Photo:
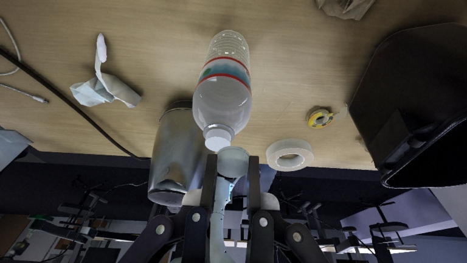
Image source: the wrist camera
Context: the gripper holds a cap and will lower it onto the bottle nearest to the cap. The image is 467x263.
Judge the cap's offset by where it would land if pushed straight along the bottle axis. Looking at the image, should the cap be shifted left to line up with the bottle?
Yes

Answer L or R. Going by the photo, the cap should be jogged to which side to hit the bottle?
L

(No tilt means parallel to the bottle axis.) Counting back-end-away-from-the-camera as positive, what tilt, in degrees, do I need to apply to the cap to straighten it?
8 degrees
